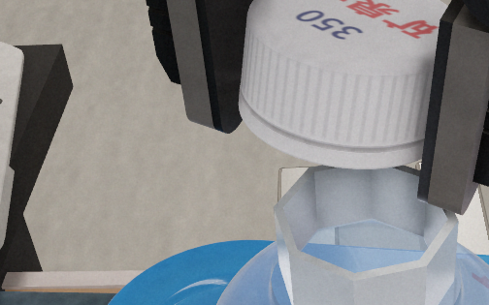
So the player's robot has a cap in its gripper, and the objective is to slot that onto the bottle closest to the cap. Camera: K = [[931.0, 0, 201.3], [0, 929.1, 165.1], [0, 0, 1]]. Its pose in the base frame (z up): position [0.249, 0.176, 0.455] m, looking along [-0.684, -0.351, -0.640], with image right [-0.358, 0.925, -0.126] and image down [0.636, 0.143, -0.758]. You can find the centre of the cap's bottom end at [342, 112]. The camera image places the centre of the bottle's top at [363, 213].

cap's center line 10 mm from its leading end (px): [351, 55]
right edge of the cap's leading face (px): [448, 122]
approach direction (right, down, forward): [0.13, 0.76, 0.64]
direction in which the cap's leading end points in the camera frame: [-0.05, 0.83, 0.55]
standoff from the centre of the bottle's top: 8.3 mm
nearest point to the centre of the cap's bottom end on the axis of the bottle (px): [362, 171]
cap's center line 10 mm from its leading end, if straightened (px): [340, 59]
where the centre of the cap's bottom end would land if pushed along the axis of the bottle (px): [344, 152]
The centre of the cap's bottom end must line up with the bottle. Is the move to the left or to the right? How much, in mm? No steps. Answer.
2.7 mm right
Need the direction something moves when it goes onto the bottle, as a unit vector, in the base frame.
[0.00, 0.00, -1.00]
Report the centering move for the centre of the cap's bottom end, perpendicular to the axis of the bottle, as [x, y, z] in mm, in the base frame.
[13.2, 6.3, 0.0]
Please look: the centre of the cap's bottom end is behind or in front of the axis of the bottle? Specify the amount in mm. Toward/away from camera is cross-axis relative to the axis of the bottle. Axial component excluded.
14.4 mm behind
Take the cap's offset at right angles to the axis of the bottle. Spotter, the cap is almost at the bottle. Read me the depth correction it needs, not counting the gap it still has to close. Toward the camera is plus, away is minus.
+14.4 mm
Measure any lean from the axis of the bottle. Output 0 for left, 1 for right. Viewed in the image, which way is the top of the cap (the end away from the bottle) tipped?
1
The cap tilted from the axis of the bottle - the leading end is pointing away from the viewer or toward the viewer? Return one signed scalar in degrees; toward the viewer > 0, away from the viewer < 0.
8
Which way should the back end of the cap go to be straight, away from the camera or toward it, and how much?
Toward the camera, 8 degrees.
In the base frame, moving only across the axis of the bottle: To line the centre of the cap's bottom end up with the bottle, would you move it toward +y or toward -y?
+y
